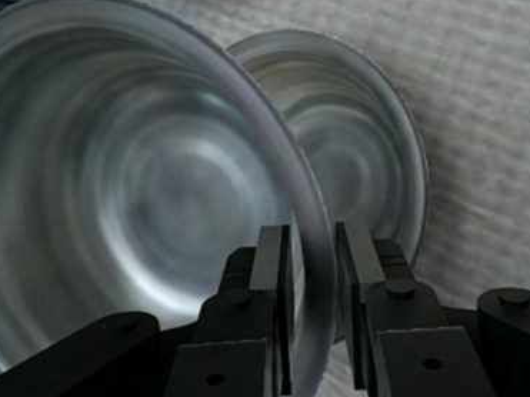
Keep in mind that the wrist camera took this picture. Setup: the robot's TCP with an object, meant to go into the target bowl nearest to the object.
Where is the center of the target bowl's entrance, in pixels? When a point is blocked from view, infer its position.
[278, 188]

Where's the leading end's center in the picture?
[195, 205]

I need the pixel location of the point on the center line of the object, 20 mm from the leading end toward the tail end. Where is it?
[157, 224]

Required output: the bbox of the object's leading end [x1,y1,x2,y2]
[105, 96, 295, 309]

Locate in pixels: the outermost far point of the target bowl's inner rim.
[171, 199]

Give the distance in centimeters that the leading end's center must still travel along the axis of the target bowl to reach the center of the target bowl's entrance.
6.5 cm

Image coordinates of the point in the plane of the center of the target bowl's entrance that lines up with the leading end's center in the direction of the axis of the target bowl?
[302, 194]

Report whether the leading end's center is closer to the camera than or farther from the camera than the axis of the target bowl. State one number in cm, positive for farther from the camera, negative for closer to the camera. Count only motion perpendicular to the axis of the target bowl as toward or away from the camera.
-1.1

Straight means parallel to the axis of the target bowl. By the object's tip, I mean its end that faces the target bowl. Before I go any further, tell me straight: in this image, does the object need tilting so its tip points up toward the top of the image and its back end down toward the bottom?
No

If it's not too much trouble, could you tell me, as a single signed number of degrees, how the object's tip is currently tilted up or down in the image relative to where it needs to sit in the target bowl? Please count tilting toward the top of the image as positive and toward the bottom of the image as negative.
+13°

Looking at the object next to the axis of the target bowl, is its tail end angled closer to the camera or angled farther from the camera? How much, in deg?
6 degrees closer

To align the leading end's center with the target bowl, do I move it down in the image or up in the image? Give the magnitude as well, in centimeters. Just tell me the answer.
0.3 cm up
